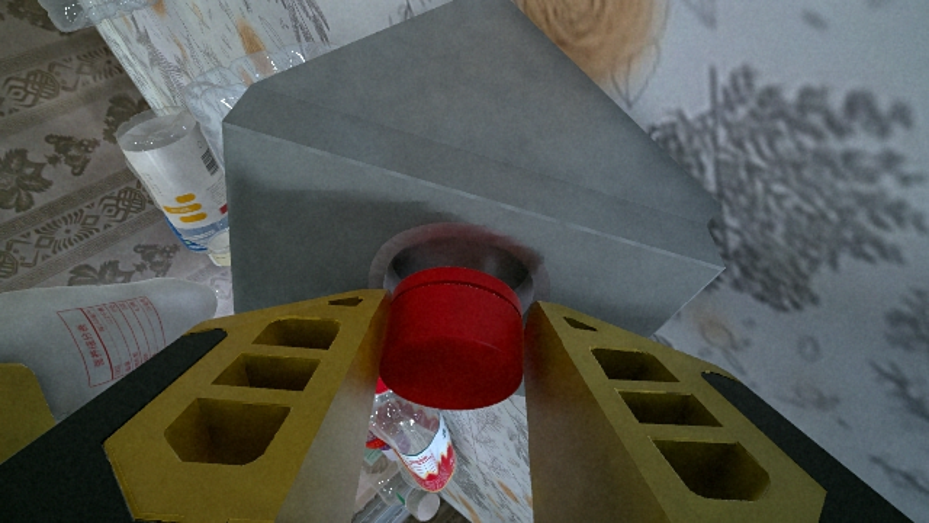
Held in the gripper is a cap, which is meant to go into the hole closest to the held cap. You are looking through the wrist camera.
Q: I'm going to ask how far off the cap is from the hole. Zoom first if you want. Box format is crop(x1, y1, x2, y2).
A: crop(320, 150, 600, 430)
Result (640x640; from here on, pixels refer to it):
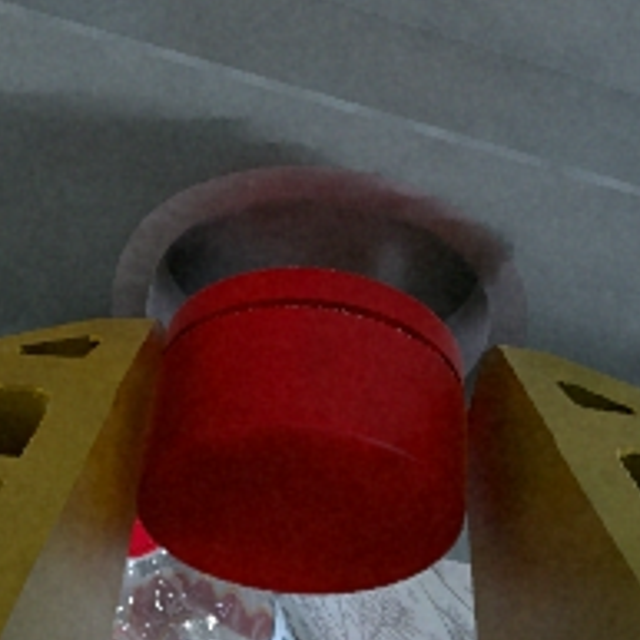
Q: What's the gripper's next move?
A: It's lined up and straight, so push it straight in.
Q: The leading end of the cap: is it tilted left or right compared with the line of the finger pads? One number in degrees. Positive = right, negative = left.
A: 2
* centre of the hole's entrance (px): (315, 323)
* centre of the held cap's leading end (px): (309, 368)
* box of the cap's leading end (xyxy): [161, 265, 462, 452]
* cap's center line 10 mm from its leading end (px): (301, 456)
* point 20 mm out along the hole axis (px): (300, 497)
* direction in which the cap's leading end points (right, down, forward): [0.06, -0.73, 0.68]
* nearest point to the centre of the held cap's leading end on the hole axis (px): (311, 368)
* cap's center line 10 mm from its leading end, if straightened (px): (302, 455)
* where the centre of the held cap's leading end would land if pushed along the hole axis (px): (313, 323)
